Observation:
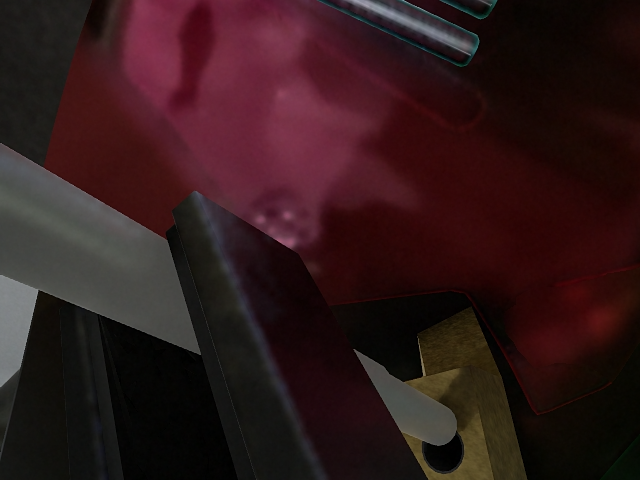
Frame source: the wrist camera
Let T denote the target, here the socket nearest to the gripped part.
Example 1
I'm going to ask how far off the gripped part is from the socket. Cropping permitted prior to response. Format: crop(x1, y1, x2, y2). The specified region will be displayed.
crop(360, 340, 500, 480)
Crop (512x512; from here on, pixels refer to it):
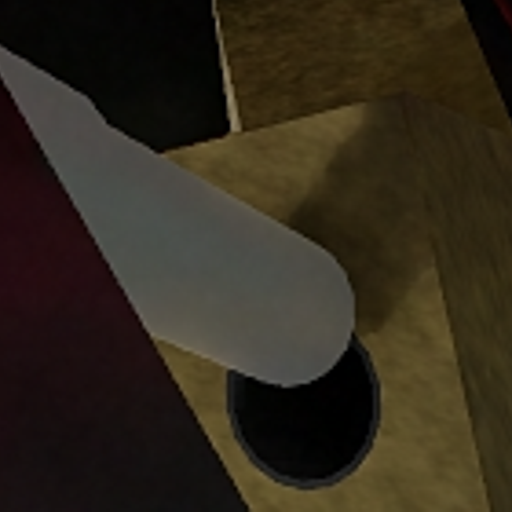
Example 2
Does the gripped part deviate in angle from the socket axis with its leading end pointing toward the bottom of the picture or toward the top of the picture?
Down
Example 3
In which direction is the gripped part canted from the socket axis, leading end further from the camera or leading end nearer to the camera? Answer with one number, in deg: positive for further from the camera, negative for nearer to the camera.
3.6
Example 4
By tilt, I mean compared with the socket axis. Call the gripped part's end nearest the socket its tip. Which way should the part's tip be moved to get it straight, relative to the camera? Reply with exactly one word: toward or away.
toward
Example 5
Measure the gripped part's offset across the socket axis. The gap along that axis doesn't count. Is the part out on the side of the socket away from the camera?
Yes
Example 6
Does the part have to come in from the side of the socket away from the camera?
Yes
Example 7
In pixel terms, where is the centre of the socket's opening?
(301, 396)
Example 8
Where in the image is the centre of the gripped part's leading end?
(291, 312)
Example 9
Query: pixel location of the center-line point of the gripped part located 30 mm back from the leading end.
(85, 211)
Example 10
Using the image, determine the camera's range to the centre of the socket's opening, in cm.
14.0 cm
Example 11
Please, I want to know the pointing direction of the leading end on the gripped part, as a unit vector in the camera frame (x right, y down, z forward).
[0.56, 0.45, 0.69]
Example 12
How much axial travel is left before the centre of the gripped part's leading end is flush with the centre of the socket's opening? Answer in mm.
1 mm
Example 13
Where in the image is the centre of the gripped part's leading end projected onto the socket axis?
(293, 395)
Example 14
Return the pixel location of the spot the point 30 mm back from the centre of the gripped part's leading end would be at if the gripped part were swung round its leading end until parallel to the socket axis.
(50, 258)
